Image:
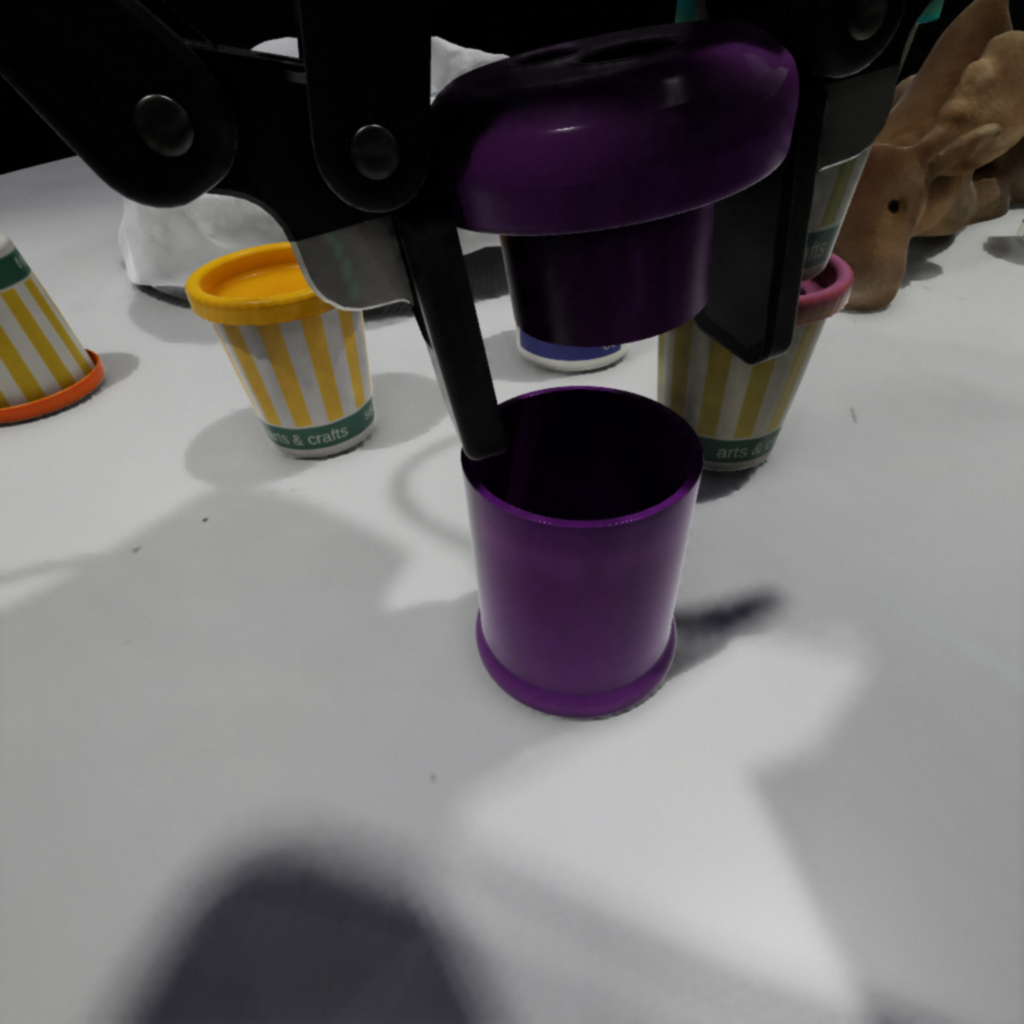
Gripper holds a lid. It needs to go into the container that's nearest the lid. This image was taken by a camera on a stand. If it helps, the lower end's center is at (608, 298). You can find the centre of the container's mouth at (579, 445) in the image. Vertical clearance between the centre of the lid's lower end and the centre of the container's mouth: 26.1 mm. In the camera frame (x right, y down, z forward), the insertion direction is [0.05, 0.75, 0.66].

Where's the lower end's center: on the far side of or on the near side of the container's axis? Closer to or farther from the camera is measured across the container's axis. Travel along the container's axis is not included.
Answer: far side
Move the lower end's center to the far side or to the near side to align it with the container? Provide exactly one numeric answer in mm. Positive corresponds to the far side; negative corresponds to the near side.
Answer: -1.4
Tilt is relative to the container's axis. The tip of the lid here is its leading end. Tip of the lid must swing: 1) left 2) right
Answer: 1
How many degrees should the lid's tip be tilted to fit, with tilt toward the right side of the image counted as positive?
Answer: -6.9°
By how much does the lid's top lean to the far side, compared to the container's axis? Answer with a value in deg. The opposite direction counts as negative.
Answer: -2.2
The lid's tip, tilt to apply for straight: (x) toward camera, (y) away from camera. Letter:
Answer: x
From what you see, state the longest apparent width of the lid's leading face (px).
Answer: 198 px
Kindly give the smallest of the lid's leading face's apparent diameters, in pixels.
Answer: 84 px
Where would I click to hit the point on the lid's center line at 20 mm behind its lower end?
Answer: (598, 149)
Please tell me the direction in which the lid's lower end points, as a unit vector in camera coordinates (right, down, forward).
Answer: [0.17, 0.72, 0.67]
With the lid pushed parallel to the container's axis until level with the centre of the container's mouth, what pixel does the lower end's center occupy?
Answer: (600, 441)
